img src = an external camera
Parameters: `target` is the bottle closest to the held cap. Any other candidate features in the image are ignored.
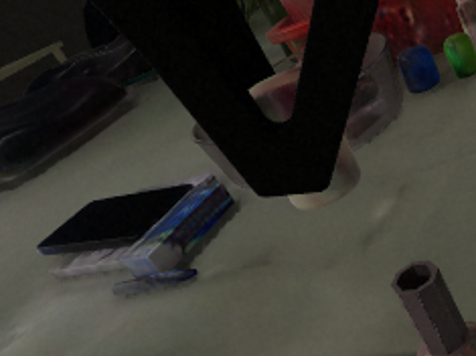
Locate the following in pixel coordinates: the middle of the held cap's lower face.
[328, 190]
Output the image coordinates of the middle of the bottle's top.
[414, 277]
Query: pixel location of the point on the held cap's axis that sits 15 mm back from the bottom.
[298, 130]
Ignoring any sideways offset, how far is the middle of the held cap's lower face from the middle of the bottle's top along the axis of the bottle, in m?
0.0316 m
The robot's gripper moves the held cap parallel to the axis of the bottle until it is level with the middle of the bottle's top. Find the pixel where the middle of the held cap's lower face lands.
[386, 291]
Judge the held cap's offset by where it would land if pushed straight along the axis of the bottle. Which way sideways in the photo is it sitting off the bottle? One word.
left
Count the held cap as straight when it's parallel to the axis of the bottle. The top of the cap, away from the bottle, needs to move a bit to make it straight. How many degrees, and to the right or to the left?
3° to the left
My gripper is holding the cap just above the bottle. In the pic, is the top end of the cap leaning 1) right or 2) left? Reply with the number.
1
